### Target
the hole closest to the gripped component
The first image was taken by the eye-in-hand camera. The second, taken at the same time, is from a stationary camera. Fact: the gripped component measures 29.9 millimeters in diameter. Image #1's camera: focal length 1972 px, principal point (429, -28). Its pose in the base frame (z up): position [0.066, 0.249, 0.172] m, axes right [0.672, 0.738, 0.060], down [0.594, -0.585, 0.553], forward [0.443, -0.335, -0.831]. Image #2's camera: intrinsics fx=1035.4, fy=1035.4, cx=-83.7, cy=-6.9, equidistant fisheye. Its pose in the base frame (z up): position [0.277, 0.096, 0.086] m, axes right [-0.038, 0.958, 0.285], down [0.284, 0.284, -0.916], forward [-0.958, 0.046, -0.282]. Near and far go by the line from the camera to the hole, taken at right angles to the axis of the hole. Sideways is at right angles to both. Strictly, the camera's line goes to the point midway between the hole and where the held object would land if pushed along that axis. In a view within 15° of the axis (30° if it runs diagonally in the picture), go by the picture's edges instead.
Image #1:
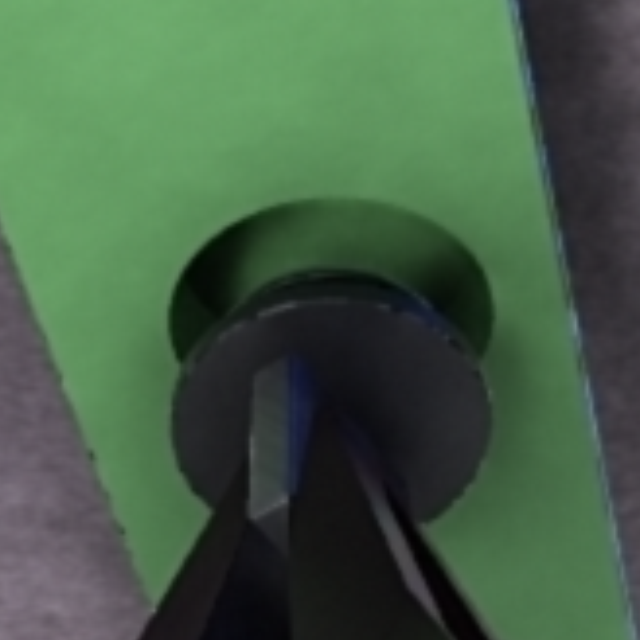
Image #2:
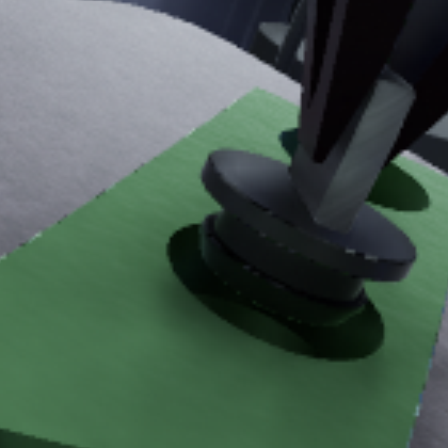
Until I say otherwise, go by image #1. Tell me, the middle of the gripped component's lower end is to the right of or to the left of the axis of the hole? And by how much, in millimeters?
Left, 0.2 mm
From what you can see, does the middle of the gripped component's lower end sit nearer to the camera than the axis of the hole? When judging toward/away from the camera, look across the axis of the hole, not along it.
No
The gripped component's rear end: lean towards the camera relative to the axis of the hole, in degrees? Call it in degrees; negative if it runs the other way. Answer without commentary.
6
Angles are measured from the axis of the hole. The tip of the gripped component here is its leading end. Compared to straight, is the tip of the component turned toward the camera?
No
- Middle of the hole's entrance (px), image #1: (332, 322)
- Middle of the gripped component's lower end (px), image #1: (330, 350)
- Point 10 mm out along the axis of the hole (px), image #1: (334, 396)
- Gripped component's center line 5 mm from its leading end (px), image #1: (331, 382)
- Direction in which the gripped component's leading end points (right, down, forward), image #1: [-0.05, -0.46, 0.89]
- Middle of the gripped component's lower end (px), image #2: (273, 283)
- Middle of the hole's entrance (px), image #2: (278, 286)
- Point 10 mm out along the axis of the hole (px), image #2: (310, 222)
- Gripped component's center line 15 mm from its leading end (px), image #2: (325, 181)
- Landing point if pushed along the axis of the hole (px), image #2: (269, 291)
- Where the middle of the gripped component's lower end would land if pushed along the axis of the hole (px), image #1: (330, 341)
